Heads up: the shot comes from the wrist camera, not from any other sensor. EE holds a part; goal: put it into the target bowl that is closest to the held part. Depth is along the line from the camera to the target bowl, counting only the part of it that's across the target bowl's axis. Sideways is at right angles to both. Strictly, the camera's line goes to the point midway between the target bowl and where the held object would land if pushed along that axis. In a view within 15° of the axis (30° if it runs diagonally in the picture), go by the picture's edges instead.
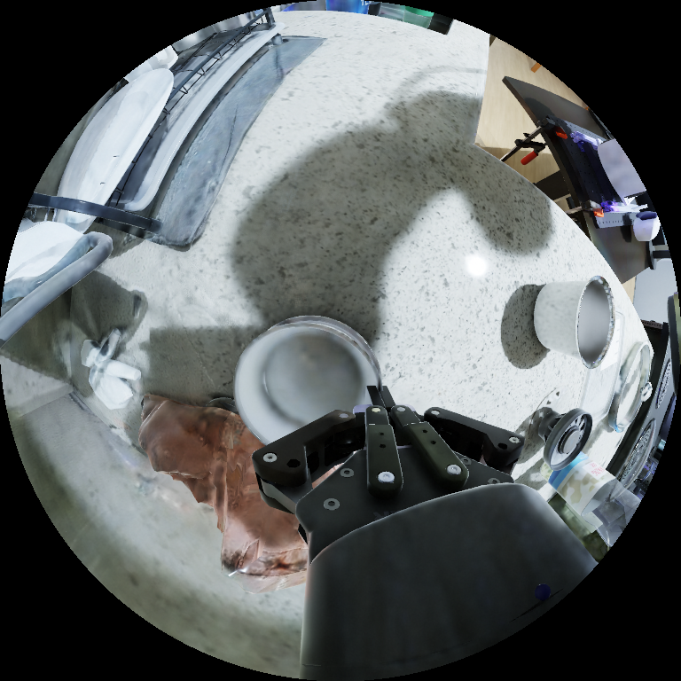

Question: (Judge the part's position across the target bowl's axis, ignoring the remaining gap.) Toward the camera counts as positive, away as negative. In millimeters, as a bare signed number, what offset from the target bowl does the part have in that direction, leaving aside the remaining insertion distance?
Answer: 12.3
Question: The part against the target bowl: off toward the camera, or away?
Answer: toward the camera
